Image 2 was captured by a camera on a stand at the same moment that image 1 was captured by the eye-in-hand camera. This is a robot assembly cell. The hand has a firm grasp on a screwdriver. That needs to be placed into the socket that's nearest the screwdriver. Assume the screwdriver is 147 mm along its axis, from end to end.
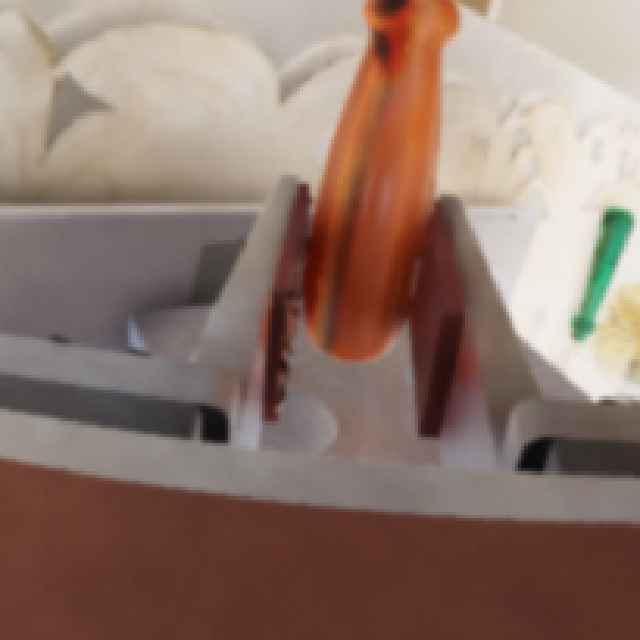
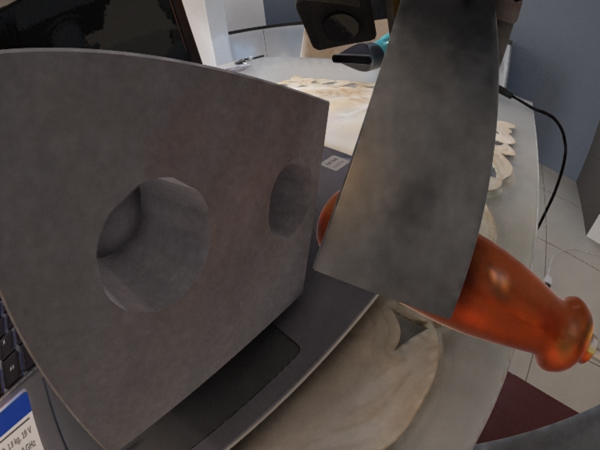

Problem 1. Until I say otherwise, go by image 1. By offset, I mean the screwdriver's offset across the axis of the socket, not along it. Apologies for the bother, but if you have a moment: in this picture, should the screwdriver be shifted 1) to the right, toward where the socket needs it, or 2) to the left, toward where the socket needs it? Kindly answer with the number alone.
2

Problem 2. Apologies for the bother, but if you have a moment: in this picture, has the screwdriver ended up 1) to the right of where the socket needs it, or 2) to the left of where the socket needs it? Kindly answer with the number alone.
1

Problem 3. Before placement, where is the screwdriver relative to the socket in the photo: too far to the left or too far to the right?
It's too far to the right.

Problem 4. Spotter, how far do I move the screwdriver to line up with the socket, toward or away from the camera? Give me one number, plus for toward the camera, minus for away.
+3.7 mm

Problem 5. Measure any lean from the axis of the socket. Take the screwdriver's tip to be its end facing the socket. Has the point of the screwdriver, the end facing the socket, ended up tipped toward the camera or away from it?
Toward the camera

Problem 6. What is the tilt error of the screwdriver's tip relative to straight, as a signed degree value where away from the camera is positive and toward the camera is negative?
-9°
